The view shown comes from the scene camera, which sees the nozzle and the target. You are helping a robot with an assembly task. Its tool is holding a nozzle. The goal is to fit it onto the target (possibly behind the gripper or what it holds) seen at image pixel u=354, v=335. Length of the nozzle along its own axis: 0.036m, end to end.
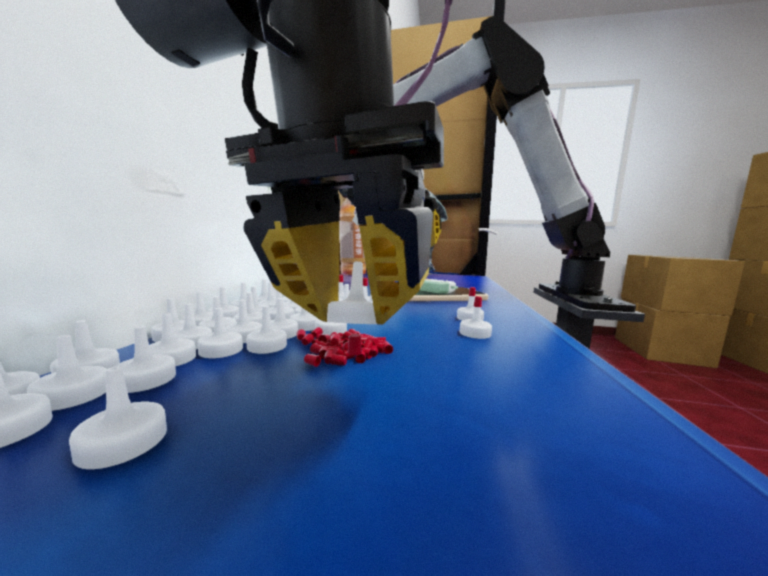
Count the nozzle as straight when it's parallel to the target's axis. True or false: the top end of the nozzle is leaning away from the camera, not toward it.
True
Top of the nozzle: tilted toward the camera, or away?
Away
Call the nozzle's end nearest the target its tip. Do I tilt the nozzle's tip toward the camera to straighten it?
No.
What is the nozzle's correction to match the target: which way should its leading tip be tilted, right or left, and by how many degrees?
Right, 2 degrees
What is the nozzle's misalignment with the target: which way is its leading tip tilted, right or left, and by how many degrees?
Left, 2 degrees
